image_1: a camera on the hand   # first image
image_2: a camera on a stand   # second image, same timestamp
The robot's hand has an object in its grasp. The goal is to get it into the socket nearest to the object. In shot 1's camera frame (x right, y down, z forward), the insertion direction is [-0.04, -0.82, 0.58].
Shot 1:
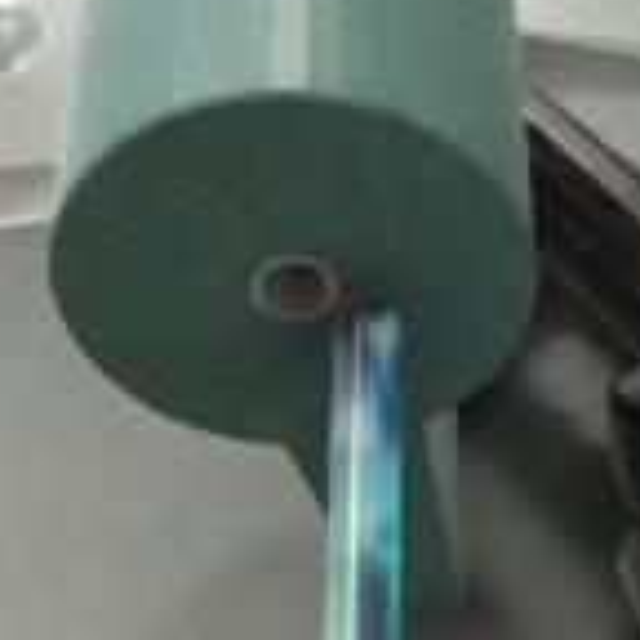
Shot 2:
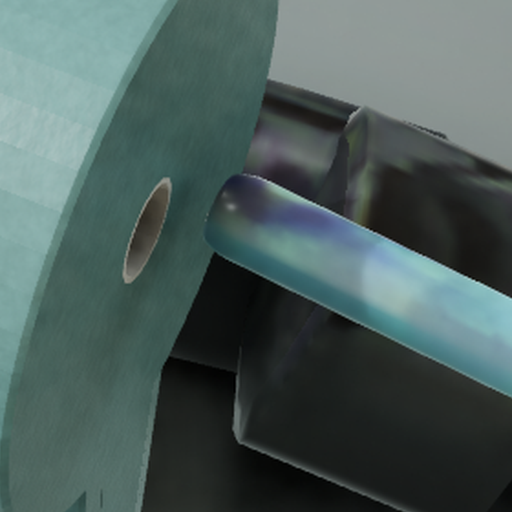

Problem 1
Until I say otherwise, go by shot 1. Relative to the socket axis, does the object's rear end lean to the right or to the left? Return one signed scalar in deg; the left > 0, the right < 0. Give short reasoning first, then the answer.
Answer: Leading end at (367, 316)
30 mm back along its center line: (364, 551)
If it were straight, that would be at (368, 536)
The difference has a component of 4.3 px to the left
At about 10.07 px/mm, that's 4.3 / 10.07 = 0.4 mm
Its rear end leans asin(0.4 / 30) = 1° that way, so its leading end points to the right
So: 1
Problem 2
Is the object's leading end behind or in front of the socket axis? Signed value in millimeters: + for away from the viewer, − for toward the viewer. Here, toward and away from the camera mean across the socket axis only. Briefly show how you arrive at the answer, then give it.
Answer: Shot 1: leading end at (367, 316), socket at (294, 289)
Shot 2: leading end at (217, 205), socket at (147, 230)
Let g be the gap along the axis, d the offset away from shot 1's camera, and s the offset to the right in shot 1
s ≈ 7.9 mm
In shot 1 it looks 2.5 mm out along the axis: 0.7 g + 0.71 d - 0.02 s = 2.5
In shot 2 it looks 4.5 mm out along the axis: 0.97 g + 0.13 d + 0.19 s = 4.5
Solving: g = 3.0 mm, d = 0.8 mm
So: 0.8
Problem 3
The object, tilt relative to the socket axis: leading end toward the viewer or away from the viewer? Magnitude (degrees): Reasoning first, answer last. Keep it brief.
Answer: If it were straight, the object would be seen about 45° from end-on
It's seen about 50° from end-on
Its rear end leans 50 - 45 = 5° away from the viewer, so its leading end points toward the viewer
So: toward, 5 degrees
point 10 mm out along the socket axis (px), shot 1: (292, 357)
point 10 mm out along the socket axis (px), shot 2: (260, 275)
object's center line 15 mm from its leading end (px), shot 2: (381, 285)
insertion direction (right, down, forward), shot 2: [-0.90, -0.35, 0.24]
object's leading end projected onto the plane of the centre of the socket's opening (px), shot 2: (183, 192)
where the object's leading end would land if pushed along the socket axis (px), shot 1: (367, 296)
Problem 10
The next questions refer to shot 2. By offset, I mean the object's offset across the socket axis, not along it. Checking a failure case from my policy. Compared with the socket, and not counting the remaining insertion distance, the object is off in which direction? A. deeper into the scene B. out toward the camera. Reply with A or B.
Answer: A
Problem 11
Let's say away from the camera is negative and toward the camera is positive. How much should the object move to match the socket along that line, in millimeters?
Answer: +6.9 mm
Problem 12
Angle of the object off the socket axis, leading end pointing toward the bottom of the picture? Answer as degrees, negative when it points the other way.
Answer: -4
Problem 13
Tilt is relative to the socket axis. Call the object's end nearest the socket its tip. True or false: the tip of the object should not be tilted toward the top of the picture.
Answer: True
